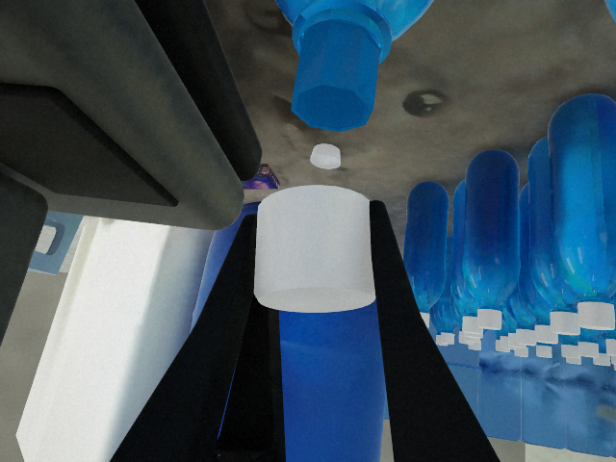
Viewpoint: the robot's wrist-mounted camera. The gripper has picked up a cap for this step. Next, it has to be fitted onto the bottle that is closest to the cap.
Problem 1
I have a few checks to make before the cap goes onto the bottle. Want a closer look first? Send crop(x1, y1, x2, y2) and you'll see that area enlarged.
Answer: crop(190, 10, 530, 350)
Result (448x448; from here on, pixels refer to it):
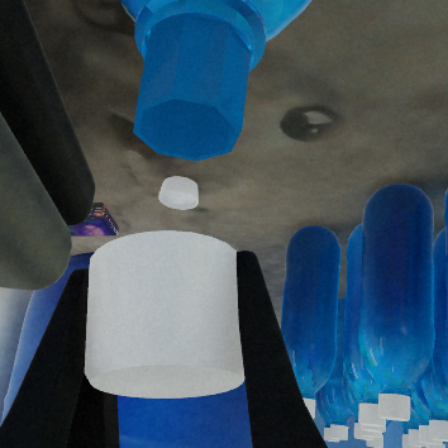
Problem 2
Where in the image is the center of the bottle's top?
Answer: (185, 130)
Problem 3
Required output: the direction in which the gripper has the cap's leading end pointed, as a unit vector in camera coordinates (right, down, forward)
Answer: [-0.01, -0.92, 0.38]
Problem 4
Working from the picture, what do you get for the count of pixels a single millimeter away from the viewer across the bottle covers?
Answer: 2.6
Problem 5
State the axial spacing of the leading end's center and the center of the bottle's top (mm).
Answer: 34.1
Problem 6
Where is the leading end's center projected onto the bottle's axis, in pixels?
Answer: (164, 271)
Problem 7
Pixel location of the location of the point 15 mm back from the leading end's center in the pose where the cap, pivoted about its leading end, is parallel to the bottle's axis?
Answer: (154, 338)
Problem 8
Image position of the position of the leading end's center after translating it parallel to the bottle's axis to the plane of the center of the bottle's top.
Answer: (186, 124)
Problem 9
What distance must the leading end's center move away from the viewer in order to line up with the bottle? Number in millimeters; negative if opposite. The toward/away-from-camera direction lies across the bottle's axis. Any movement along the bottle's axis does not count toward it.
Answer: 2.5
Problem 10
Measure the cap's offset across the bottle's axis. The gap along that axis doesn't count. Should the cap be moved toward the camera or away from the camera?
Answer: away from the camera
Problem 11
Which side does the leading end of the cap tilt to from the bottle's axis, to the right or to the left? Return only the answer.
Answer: left
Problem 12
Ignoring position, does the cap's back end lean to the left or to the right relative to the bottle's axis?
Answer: right
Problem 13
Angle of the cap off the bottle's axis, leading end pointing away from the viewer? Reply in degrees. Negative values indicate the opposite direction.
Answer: 6
